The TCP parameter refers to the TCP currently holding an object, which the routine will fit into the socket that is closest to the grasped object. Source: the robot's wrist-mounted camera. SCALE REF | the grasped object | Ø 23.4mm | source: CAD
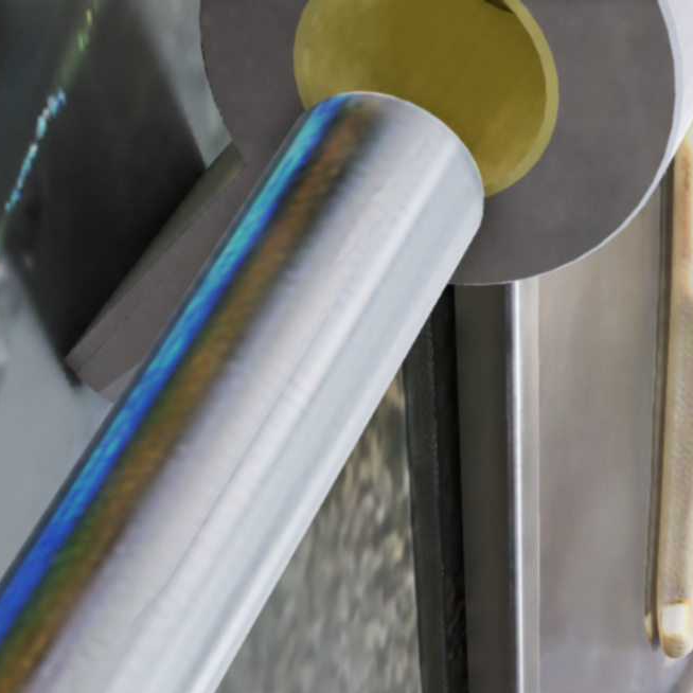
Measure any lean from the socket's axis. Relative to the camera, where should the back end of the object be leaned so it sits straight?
Toward the camera
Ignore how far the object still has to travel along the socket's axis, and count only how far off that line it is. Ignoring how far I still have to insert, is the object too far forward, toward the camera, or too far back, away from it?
It's too far back.
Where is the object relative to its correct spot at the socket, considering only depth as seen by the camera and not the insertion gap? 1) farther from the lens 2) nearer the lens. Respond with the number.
1
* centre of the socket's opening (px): (420, 85)
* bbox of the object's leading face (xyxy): [291, 88, 487, 256]
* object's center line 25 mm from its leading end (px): (285, 342)
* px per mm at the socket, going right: 9.0
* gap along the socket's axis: 10 mm
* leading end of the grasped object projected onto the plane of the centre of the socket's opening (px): (422, 121)
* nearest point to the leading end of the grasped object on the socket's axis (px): (382, 140)
